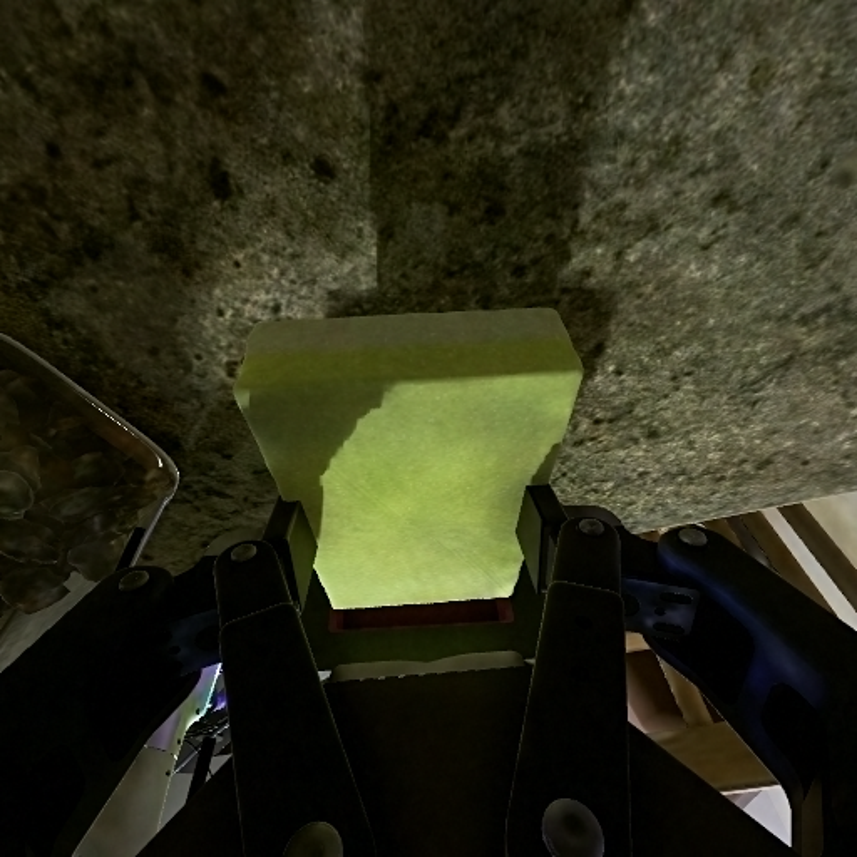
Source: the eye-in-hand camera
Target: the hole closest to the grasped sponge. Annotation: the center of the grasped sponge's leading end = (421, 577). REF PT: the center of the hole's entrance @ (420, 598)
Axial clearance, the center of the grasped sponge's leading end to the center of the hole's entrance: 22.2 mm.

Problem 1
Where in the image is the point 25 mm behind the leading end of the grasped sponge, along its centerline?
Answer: (420, 548)
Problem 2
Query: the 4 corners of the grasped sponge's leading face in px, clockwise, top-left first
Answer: (337, 558), (501, 546), (511, 598), (333, 612)
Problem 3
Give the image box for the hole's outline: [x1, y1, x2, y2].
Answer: [335, 569, 507, 630]
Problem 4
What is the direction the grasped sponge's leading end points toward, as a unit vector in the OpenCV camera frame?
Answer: [0.01, 0.66, 0.75]
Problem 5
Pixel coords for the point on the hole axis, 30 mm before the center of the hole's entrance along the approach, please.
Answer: (419, 558)
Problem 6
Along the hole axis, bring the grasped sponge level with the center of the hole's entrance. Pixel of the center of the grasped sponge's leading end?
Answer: (422, 606)
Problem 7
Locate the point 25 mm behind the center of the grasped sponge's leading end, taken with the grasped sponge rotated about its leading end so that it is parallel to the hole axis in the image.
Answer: (420, 539)
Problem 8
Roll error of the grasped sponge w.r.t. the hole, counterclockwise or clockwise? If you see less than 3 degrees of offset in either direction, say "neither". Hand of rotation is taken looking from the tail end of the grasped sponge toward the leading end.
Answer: neither
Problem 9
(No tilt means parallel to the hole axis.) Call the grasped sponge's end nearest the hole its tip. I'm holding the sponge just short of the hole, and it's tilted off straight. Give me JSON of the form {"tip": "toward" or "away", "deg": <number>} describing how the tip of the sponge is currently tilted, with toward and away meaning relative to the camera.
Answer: {"tip": "away", "deg": 8}
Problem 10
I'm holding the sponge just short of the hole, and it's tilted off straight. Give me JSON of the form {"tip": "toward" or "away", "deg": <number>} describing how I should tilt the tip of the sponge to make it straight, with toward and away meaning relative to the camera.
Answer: {"tip": "toward", "deg": 8}
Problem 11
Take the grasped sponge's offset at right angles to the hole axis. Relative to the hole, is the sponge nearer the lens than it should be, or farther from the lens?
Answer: Nearer
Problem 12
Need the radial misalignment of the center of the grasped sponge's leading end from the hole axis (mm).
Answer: 4
